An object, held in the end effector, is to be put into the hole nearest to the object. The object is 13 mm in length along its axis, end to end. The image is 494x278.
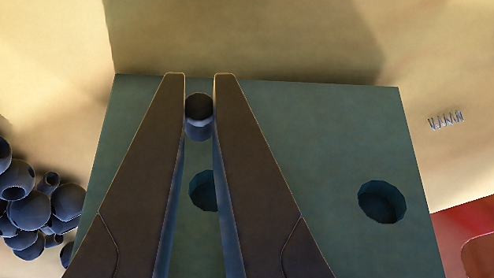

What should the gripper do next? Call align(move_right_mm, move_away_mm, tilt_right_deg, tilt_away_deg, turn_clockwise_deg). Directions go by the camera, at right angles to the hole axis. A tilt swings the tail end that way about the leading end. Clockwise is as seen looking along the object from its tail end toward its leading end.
align(3.1, -5.4, 0, 12, 0)
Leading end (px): [199, 127]
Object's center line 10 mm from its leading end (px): [199, 111]
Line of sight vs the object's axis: 22°
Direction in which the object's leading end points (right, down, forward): [0.04, 0.44, 0.90]
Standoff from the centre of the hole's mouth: 23.3 mm
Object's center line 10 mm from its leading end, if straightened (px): [199, 103]
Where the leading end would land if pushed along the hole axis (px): [200, 172]
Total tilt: 12°
